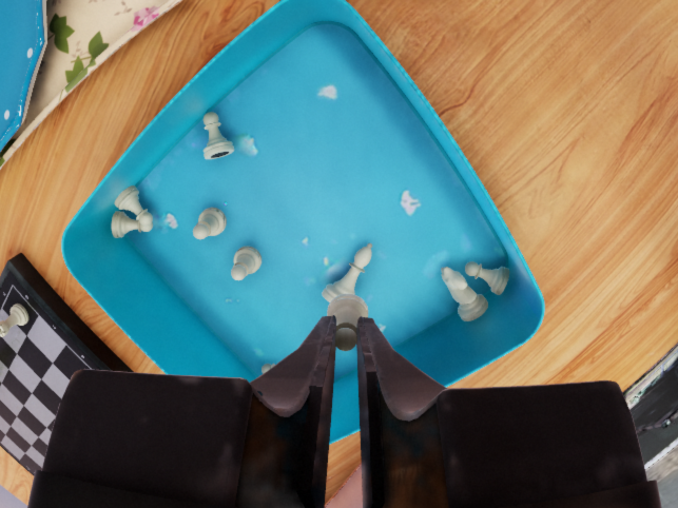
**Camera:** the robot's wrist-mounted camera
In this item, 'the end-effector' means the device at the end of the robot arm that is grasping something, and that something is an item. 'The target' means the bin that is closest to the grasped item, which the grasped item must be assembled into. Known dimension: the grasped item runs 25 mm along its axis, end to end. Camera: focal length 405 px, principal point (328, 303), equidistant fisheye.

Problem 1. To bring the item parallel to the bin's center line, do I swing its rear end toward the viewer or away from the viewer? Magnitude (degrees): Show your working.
Leading end at (347, 311)
20 mm back along its center line: (345, 338)
If it were straight, that would be at (345, 338)
The difference has a component of 0.4 px away from the viewer
At about 2.37 px/mm, that's 0.4 / 2.37 = 0.2 mm
Its rear end leans asin(0.2 / 20) = 1° that way, so its leading end points toward the viewer
So: 1 degree toward
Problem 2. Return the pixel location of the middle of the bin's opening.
(285, 282)
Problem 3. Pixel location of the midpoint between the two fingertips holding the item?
(345, 313)
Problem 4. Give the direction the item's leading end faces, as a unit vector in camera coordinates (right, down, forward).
[0.08, -0.48, 0.87]
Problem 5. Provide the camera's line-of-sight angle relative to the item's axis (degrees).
30
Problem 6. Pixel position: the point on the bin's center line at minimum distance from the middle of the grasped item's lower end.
(278, 296)
